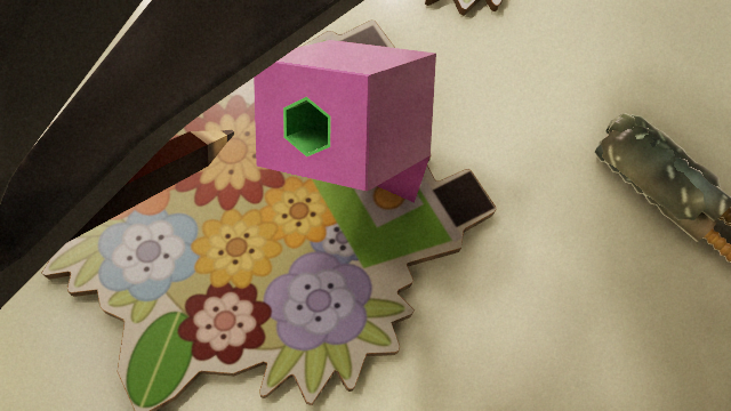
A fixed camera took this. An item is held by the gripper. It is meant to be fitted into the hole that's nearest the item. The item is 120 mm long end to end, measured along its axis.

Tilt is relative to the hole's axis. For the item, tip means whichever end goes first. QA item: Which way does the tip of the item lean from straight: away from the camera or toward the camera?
The tip leans 10° away from the camera.
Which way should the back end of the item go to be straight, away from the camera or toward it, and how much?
Away from the camera, 10 degrees.
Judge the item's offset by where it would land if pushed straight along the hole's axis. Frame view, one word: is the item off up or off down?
up
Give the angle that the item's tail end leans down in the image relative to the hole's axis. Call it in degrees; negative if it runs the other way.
+4
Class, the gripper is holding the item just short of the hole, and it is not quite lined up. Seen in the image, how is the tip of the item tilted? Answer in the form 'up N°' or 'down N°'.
up 4°
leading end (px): (233, 132)
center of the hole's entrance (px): (306, 127)
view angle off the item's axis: 33°
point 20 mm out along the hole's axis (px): (245, 150)
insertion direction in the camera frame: [0.51, -0.30, 0.81]
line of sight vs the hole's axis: 38°
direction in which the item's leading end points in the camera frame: [0.34, -0.33, 0.88]
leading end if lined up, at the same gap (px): (243, 151)
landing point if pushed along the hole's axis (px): (298, 109)
